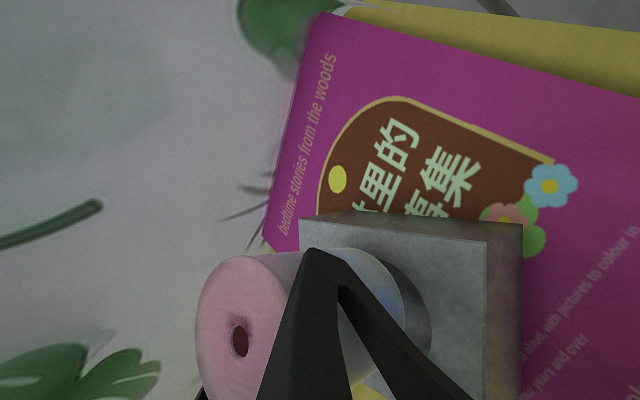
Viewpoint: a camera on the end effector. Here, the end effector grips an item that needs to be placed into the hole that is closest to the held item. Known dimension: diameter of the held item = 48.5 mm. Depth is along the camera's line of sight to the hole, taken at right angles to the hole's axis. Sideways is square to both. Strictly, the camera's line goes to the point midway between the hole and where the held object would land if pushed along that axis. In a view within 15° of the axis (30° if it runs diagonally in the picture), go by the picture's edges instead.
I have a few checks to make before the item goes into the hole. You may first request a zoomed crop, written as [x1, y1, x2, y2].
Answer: [150, 80, 470, 400]
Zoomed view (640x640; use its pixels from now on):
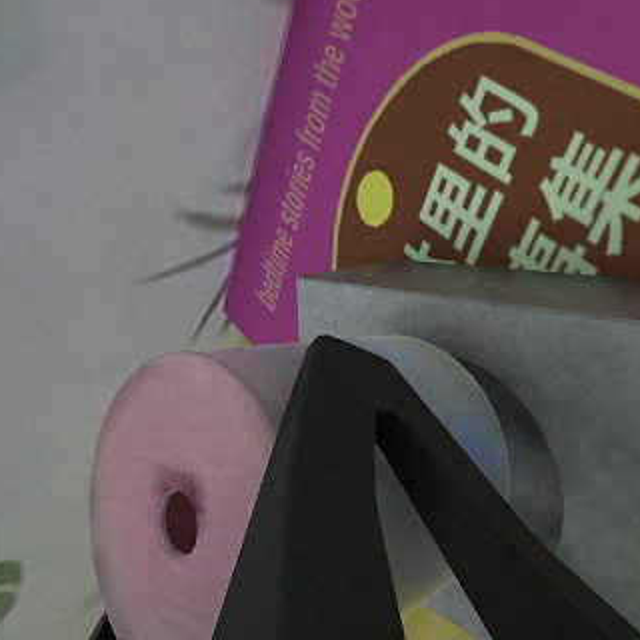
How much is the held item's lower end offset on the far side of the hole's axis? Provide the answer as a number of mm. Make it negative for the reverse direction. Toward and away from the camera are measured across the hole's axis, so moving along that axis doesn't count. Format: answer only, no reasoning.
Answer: 0
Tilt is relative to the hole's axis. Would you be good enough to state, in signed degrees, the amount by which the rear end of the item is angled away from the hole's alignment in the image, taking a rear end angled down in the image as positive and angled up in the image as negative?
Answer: -4°
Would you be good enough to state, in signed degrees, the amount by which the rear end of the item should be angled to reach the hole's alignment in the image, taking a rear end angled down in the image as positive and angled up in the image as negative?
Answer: +4°
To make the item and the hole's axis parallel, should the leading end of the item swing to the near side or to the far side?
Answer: near side
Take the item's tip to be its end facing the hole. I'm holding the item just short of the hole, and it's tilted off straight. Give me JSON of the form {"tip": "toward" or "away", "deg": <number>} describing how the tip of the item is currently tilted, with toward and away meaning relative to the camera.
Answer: {"tip": "away", "deg": 12}
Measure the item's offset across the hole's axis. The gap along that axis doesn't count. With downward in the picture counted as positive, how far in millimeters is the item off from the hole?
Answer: -7 mm
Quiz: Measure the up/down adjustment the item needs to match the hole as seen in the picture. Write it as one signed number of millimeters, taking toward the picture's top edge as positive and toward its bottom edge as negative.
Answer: -7 mm
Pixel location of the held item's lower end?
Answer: (400,454)
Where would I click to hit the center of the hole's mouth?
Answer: (454,468)
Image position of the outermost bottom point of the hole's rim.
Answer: (516,587)
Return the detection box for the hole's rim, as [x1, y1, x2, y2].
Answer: [372, 354, 563, 588]
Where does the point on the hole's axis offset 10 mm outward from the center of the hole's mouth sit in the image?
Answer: (424,485)
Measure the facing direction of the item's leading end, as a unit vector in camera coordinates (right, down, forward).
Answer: [0.63, 0.09, 0.77]
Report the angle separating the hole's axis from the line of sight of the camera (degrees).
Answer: 44°
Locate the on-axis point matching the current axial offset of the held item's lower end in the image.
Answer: (419,488)
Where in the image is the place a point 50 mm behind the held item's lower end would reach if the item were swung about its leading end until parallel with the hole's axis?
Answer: (181,561)
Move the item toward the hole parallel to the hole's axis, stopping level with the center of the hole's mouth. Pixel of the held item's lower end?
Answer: (436,436)
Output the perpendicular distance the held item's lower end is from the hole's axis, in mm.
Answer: 7 mm
